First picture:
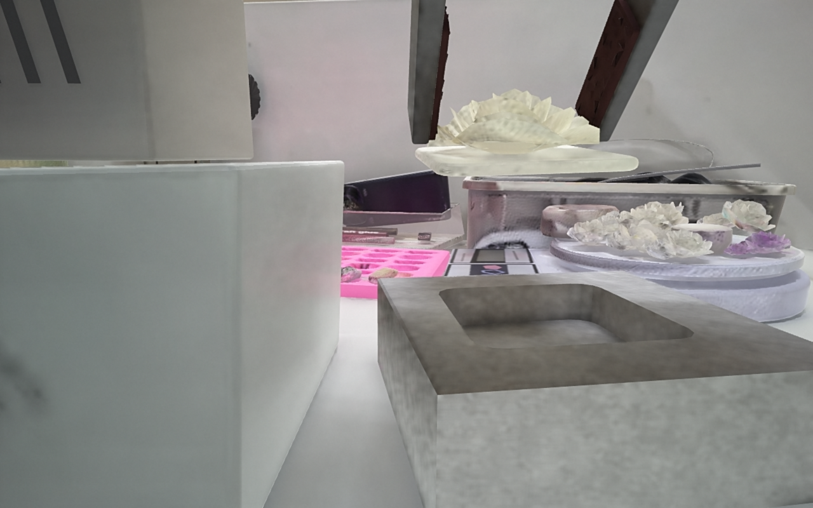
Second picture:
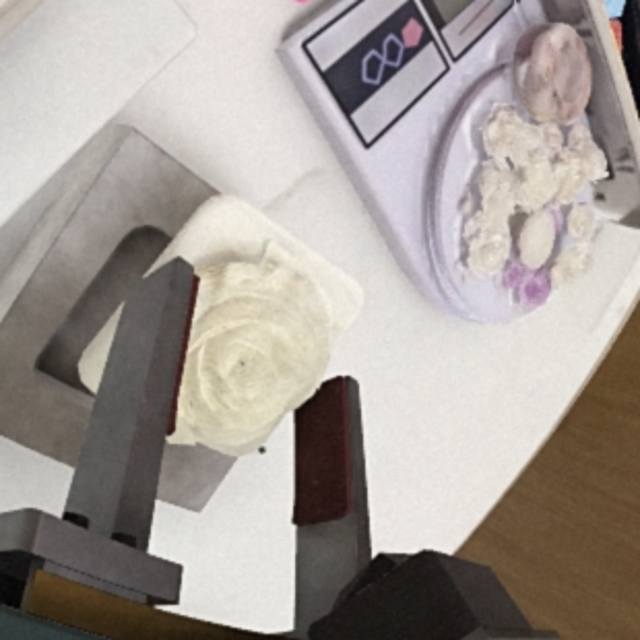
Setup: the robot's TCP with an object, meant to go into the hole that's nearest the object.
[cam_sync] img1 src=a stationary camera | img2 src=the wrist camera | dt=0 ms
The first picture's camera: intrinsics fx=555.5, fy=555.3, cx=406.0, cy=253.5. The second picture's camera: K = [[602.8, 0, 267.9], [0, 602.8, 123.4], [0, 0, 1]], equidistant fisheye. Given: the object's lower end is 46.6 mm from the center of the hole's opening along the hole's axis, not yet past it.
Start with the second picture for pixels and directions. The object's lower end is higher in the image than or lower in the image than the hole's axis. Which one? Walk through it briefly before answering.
Leading end at (229, 332), hole at (156, 339)
Gap along the axis ≈ 46.6 mm
Pushed straight in, it lands at (168, 285)
Its miss has a component of 52.2 px toward the top of the picture
Scale that way ≈ 2.74 px/mm
Offset = 52.2 / 2.74 = 19.1 mm
Answer: higher
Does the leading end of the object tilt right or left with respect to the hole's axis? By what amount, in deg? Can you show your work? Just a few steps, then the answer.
Leading end at (229, 332)
20 mm back along its center line: (259, 364)
If it were straight, that would be at (265, 359)
The difference has a component of 5.8 px left
At about 3.73 px/mm, that's 5.8 / 3.73 = 1.6 mm
Its back end leans asin(1.6 / 20) = 5° that way, so its leading end points right
Answer: right, 5 degrees
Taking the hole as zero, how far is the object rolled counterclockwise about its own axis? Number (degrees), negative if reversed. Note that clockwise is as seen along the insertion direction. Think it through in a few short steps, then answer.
Across its leading end, its midline runs from (161, 422) to (297, 236)
Matched to the hole, that would run from (163, 423) to (296, 235)
So it's rolled about 1° clockwise
Answer: -1
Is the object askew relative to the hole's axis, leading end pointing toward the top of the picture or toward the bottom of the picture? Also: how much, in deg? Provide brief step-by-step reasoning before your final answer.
Leading end at (229, 332)
20 mm back along its center line: (259, 364)
If it were straight, that would be at (265, 359)
The difference has a component of 3.6 px toward the bottom of the picture
At about 3.68 px/mm, that's 3.6 / 3.68 = 1.0 mm
Its back end leans asin(1.0 / 20) = 3° that way, so its leading end points toward the top of the picture
Answer: up, 3 degrees
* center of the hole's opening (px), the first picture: (546, 309)
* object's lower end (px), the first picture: (510, 163)
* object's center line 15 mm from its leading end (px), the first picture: (512, 117)
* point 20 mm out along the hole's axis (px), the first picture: (549, 248)
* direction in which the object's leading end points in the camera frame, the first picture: [0.01, 0.96, 0.26]
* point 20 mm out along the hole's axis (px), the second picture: (178, 362)
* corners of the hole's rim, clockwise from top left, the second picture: (134, 208), (274, 301), (178, 449), (24, 377)
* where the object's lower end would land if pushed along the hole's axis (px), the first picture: (505, 296)
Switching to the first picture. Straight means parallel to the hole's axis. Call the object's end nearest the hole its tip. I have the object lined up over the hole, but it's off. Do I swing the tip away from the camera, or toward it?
Toward the camera.
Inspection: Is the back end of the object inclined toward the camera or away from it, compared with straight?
The back end is inclined 5° toward the camera.
